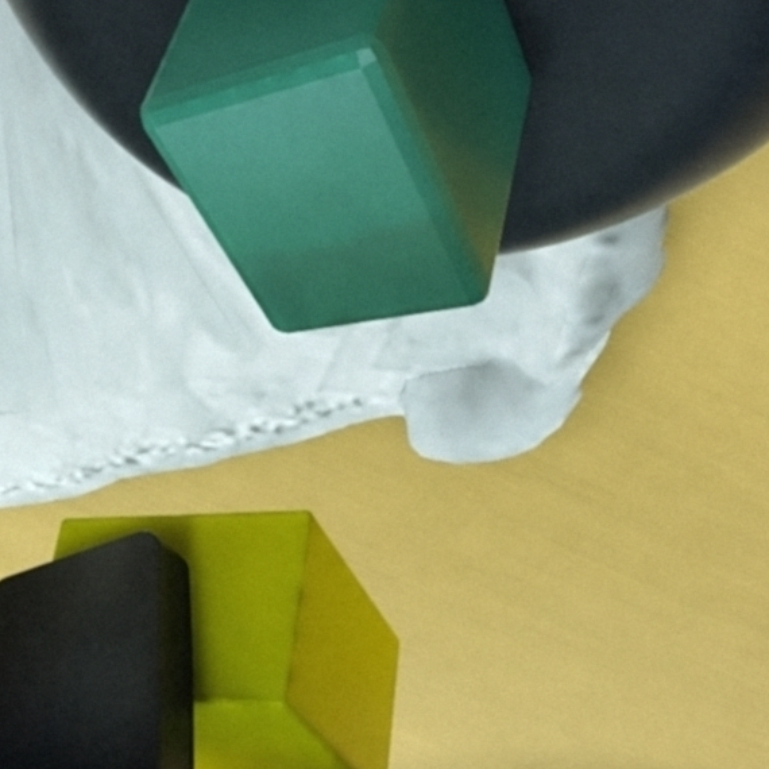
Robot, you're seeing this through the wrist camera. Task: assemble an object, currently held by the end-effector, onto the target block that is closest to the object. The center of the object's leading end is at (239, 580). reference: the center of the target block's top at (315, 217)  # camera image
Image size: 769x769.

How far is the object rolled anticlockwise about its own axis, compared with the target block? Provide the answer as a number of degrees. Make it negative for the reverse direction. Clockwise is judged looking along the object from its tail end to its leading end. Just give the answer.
-7
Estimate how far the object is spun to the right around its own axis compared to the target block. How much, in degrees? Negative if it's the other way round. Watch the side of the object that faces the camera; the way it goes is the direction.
7
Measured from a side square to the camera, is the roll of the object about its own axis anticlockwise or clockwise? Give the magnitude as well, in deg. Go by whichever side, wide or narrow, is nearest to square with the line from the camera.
25° anticlockwise
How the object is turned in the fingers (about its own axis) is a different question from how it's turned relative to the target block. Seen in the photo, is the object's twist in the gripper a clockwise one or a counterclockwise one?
It's a clockwise twist.
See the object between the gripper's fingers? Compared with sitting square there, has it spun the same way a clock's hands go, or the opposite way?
It has spun the same way as a clock's hands, by 8°.
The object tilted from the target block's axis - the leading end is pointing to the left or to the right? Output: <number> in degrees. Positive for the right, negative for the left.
-7
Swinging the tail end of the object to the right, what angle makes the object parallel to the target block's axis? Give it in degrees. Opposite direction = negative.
-7
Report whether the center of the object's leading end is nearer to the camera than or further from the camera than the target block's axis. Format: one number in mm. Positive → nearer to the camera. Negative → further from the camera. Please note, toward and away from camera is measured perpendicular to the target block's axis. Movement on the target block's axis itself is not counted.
-25
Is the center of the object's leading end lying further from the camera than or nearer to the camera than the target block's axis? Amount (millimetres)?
25 mm further
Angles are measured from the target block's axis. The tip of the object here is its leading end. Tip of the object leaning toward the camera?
Yes
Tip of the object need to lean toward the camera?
No
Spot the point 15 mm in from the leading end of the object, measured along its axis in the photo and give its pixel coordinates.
(219, 704)
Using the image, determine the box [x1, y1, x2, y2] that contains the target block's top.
[131, 47, 488, 340]
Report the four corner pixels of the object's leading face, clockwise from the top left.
(60, 516), (311, 507), (401, 638), (187, 634)
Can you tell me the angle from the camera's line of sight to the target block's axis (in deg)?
45
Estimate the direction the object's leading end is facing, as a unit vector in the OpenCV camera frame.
[0.19, -0.88, 0.43]
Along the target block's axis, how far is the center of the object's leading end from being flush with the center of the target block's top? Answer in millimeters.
34 mm
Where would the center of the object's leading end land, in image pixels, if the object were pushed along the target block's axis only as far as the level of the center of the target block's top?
(305, 359)
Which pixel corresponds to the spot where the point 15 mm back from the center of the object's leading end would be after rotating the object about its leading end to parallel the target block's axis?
(205, 697)
